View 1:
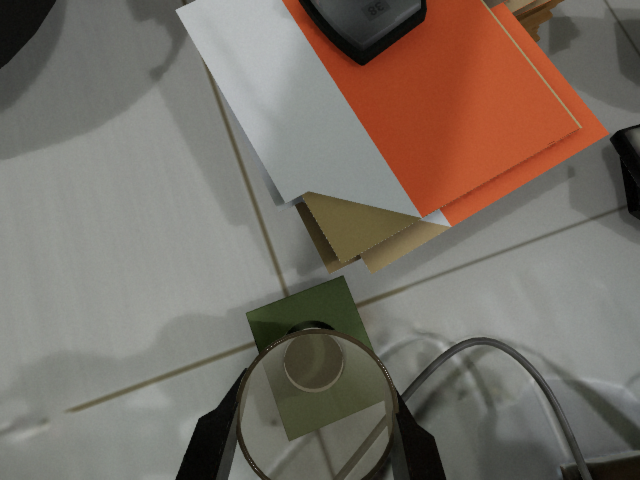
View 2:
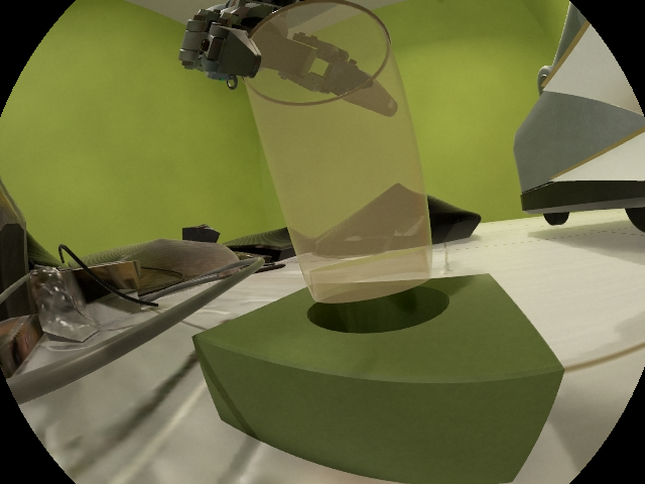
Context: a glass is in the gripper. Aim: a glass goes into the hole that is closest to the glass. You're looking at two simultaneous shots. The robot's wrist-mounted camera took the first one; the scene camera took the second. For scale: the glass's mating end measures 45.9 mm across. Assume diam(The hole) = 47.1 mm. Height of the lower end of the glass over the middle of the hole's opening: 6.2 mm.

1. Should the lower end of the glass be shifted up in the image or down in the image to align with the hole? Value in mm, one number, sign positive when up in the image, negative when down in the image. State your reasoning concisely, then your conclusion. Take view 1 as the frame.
Leading end at (313, 358), hole at (312, 355)
Gap along the axis ≈ 6.2 mm
Pushed straight in, it lands at (313, 357)
Its miss has a component of 1.6 px down in the image
Scale that way ≈ 1.53 px/mm
Offset = 1.6 / 1.53 = 1.0 mm
So: 1.0

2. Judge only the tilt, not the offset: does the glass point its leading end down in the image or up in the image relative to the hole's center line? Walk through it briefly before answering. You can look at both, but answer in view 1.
Leading end at (313, 358)
50 mm back along its center line: (315, 380)
If it were straight, that would be at (314, 369)
The difference has a component of 11.2 px down in the image
At about 2.02 px/mm, that's 11.2 / 2.02 = 5.5 mm
Its rear end leans asin(5.5 / 50) = 6° that way, so its leading end points up in the image
So: up
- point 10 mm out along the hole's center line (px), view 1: (312, 357)
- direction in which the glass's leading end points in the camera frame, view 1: [-0.03, 0.10, 0.99]
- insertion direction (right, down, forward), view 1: [-0.03, 0.21, 0.98]
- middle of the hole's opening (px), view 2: (377, 303)
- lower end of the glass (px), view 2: (372, 285)
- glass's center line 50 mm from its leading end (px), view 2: (340, 143)
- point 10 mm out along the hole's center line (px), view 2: (375, 274)
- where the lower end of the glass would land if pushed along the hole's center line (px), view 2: (373, 303)
